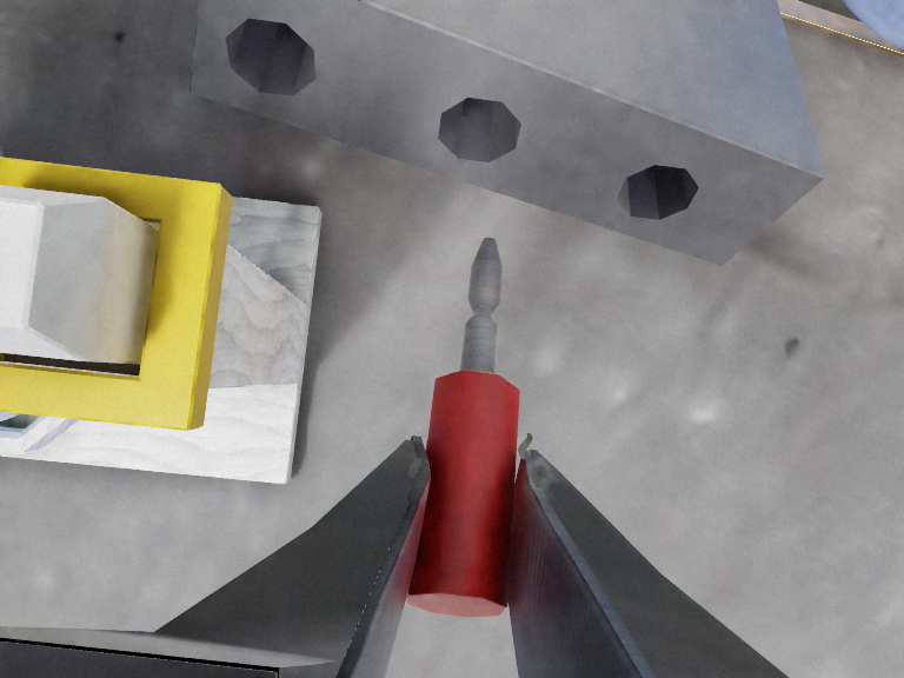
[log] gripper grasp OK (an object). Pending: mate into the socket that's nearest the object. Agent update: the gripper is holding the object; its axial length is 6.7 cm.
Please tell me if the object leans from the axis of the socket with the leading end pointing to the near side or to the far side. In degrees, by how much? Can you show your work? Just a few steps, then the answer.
If it were straight, the object would be seen about 50° from end-on
It's seen about 51° from end-on
Its tail end leans 51 - 50 = 1° to the far side, so its leading end points to the near side
Final answer: near side, 1°

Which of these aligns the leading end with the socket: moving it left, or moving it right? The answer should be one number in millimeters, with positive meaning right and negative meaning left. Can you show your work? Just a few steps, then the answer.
Leading end at [489, 240], socket at [479, 131]
Gap along the axis ≈ 17.7 mm
Pushed straight in, it lands at [492, 173]
Its miss has a component of 15.9 px right
Scale that way ≈ 5.08 px/mm
Offset = 15.9 / 5.08 = 3.1 mm
Final answer: -3.1

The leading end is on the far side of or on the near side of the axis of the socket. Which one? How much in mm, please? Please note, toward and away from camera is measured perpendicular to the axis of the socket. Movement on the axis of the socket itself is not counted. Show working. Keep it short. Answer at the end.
Leading end at [489, 240], socket at [479, 131]
Gap along the axis ≈ 17.7 mm
Pushed straight in, it lands at [492, 173]
Its miss has a component of 41.0 px to the far side
Scale that way ≈ 3.8 px/mm
Offset = 41.0 / 3.8 = 10.8 mm
Final answer: far side, 10.8 mm

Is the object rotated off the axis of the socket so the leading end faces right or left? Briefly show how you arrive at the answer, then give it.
Leading end at [489, 240]
50 mm back along its center line: [466, 492]
If it were straight, that would be at [477, 491]
The difference has a component of 10.7 px left
At about 6.48 px/mm, that's 10.7 / 6.48 = 1.7 mm
Its tail end leans asin(1.7 / 50) = 2° that way, so its leading end points right
Final answer: right

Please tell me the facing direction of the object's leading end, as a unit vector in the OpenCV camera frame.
[0.10, -0.85, 0.52]

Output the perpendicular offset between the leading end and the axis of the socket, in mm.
11.2 mm
